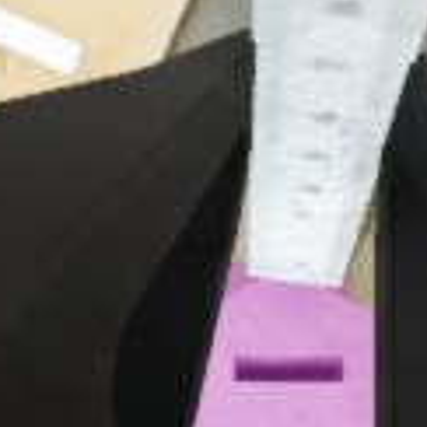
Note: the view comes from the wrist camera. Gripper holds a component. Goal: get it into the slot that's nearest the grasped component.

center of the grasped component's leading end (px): (292, 280)
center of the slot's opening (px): (288, 369)
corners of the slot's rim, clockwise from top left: (233, 356), (342, 357), (344, 382), (233, 381)
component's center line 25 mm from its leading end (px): (302, 229)
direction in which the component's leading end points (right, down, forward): [-0.06, 0.49, 0.87]
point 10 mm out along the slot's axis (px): (292, 349)
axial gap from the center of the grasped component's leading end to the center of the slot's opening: 22.3 mm
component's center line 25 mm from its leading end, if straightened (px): (305, 209)
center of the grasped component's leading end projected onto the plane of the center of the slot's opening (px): (284, 329)
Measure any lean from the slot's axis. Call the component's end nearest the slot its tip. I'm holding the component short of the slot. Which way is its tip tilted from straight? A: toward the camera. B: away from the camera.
B
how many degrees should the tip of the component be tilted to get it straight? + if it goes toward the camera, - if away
+9.7°
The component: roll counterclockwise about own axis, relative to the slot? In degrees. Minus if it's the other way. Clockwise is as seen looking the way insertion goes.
-6.6
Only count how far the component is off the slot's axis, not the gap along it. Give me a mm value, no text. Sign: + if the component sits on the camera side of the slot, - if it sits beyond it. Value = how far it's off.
-9.3
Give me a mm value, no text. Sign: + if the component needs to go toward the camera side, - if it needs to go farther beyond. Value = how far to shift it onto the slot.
9.3
